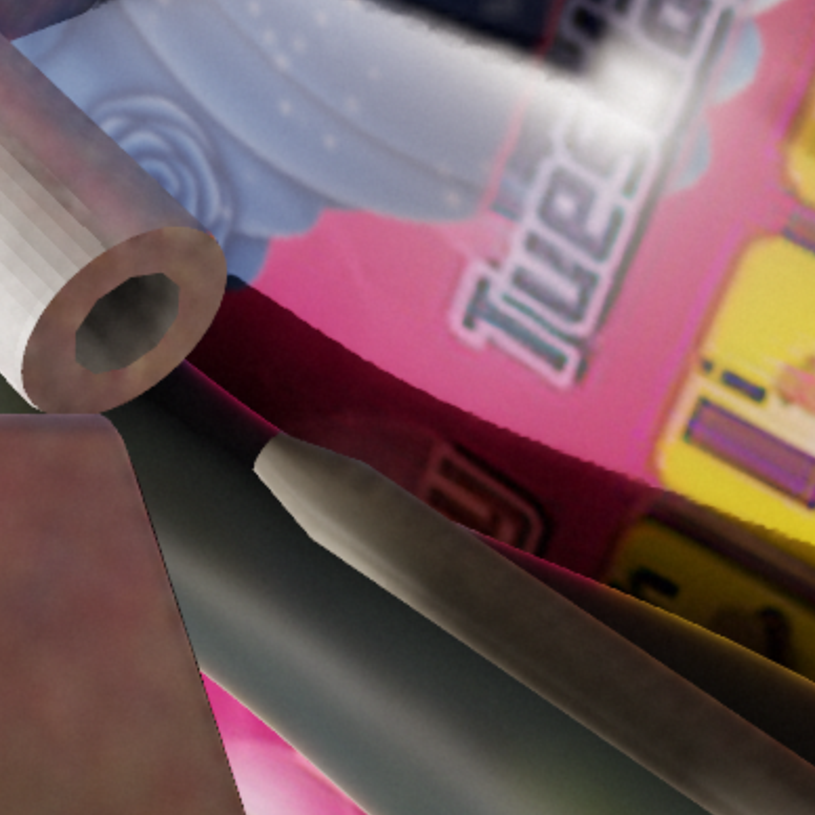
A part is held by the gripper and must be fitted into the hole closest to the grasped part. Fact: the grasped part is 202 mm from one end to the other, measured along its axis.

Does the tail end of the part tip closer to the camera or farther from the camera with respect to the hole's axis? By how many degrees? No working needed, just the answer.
12° farther
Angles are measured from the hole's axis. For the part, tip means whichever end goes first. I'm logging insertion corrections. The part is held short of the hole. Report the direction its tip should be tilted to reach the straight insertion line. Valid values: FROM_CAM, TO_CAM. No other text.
FROM_CAM
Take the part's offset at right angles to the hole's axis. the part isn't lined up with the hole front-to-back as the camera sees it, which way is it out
back, away from the camera
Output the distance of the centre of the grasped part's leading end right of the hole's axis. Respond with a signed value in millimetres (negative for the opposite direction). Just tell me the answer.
0.6
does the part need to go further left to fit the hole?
yes
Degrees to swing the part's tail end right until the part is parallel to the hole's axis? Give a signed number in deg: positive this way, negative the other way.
-10
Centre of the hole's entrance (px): (128, 323)
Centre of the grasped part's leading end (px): (268, 452)
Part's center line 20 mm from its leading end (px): (507, 616)
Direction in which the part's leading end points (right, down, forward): [-0.83, -0.53, 0.15]
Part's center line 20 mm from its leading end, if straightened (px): (462, 647)
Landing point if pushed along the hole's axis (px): (155, 337)
